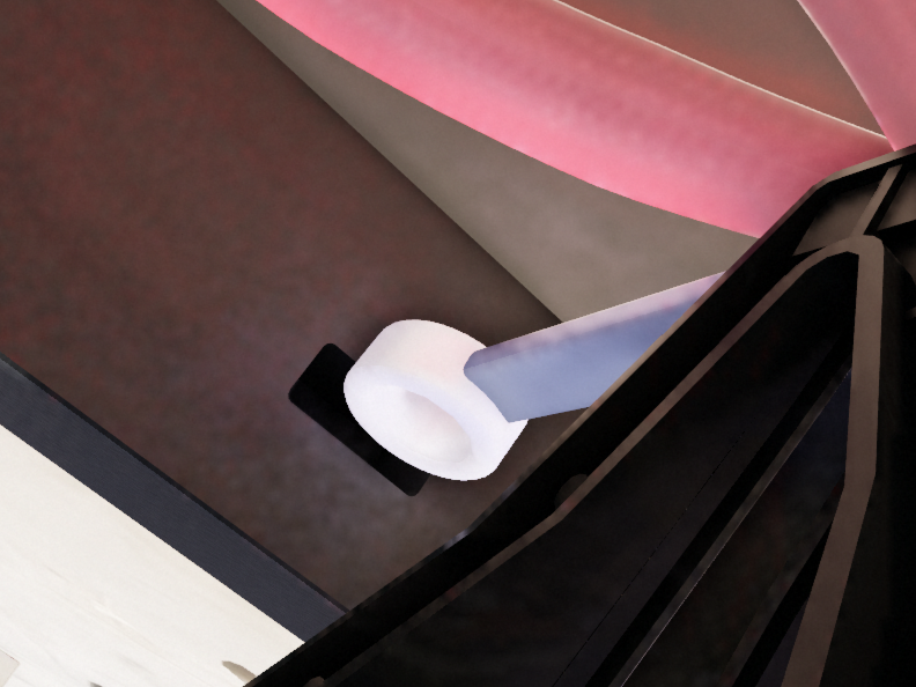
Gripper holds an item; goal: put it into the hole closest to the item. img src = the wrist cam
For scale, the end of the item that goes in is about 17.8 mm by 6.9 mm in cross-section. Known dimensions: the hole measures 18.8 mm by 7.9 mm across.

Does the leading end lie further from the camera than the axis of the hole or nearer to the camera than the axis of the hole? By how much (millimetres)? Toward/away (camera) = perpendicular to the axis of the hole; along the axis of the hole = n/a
0 mm
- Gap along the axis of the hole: 4 mm
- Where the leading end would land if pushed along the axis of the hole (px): [371, 417]
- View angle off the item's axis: 33.3°
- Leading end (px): [388, 415]

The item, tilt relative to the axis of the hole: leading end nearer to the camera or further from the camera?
Nearer

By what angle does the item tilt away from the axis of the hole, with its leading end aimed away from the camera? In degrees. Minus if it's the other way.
-4.4

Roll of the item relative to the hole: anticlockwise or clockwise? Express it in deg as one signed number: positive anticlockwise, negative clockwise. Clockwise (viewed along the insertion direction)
-2.2

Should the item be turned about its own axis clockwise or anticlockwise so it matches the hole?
Anticlockwise
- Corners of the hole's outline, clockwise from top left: [326, 337], [451, 441], [415, 501], [285, 397]

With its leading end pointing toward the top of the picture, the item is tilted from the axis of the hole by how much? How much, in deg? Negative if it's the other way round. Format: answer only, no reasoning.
-3.8

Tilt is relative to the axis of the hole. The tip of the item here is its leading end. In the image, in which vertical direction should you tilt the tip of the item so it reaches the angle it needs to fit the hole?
Up
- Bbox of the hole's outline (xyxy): [285, 337, 451, 501]
